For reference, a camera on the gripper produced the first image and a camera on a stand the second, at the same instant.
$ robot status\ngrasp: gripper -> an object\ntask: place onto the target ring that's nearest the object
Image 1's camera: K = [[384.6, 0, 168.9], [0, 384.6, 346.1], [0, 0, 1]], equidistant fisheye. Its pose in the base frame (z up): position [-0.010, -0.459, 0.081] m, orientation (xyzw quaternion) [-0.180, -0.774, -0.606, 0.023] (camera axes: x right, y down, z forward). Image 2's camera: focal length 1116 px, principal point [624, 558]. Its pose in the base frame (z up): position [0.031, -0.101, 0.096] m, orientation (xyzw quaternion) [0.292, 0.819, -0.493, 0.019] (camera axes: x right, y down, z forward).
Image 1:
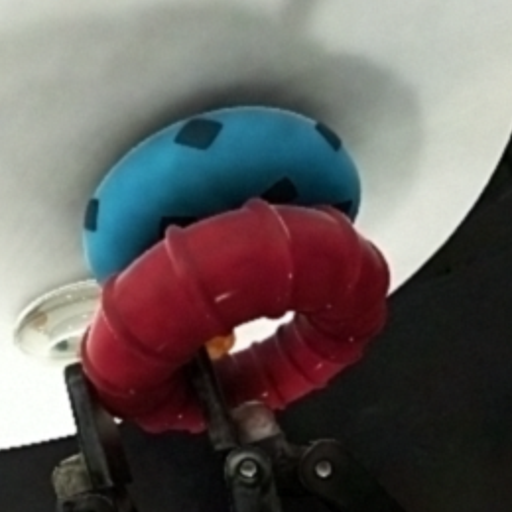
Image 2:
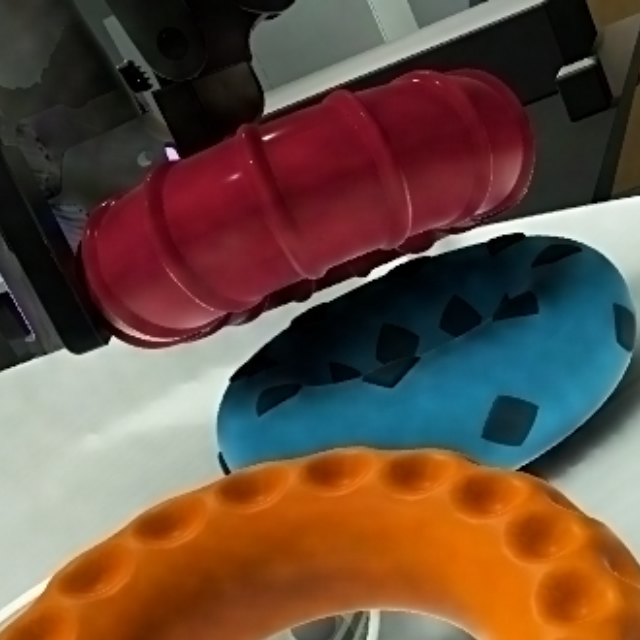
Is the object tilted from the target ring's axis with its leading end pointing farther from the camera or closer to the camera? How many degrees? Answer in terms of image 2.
15 degrees closer
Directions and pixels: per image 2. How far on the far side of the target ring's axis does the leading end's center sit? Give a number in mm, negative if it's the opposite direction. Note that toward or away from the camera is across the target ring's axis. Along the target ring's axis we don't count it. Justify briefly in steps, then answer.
Image 2: leading end at [344, 277], target ring at [399, 307]
Image 1: leading end at [229, 304], target ring at [242, 265]
Let g be the gap along the axis, d the offset away from image 2's camera, and s the offset to the right in image 2
s ≈ -7.9 mm
In image 2 it looks 10.0 mm out along the axis: 0.97 g + 0.26 d = 10.0
In image 1 it looks 10.5 mm out along the axis: 0.92 g - 0.39 d + 0.1 s = 10.5
Solving: g = 11.1 mm, d = -2.8 mm
Answer: -2.8
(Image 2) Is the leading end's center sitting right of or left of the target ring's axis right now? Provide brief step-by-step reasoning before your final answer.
Leading end at [344, 277], target ring at [399, 307]
Gap along the axis ≈ 11.2 mm
Pushed straight on, it lands at [367, 325]
Its miss has a component of 36.6 px left
Scale that way ≈ 4.64 px/mm
Offset = 36.6 / 4.64 = 7.9 mm
Answer: Left
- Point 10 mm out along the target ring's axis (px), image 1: [251, 292]
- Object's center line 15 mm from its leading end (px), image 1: [245, 342]
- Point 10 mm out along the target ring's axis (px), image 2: [380, 265]
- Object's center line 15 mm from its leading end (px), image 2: [312, 208]
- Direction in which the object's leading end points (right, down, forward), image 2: [0.37, 0.89, 0.27]
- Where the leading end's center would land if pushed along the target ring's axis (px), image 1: [218, 274]
